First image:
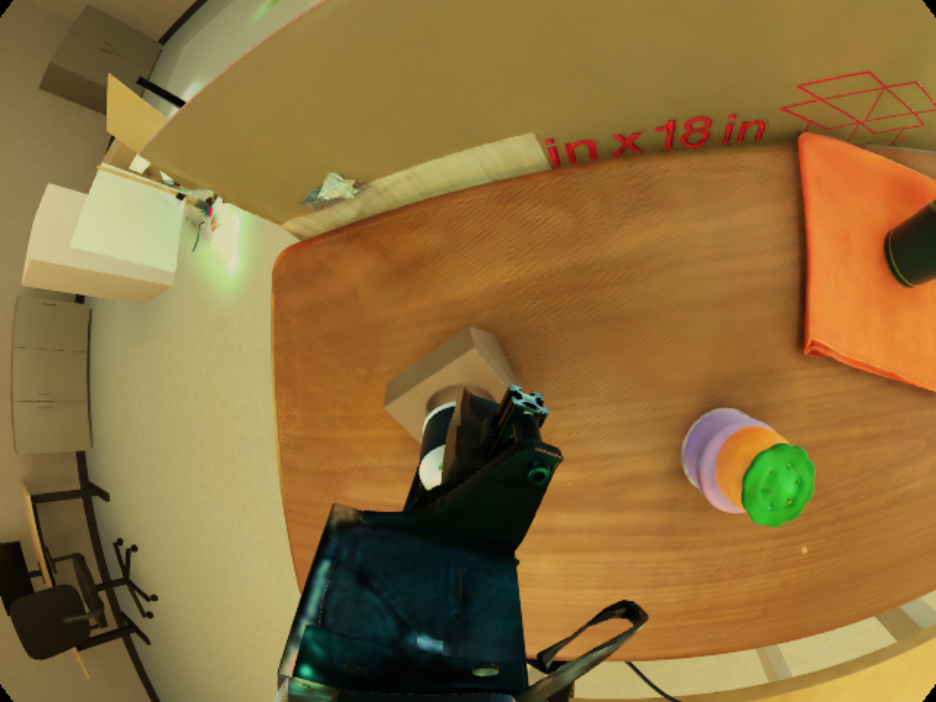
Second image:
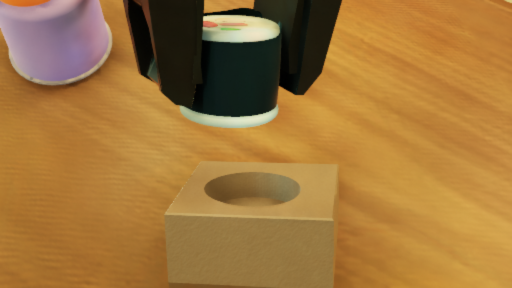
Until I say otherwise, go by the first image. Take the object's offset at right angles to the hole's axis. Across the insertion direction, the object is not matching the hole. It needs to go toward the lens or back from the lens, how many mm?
Back from the lens, 11.8 mm.

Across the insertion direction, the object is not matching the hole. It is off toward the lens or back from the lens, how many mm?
Toward the lens, 11.8 mm.

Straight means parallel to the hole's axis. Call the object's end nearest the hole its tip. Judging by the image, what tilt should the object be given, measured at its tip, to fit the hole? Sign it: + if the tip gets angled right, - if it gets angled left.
-3°

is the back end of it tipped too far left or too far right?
left

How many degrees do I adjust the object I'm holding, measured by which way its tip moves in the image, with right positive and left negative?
-3°

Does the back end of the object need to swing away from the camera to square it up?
Yes

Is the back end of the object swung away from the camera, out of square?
No
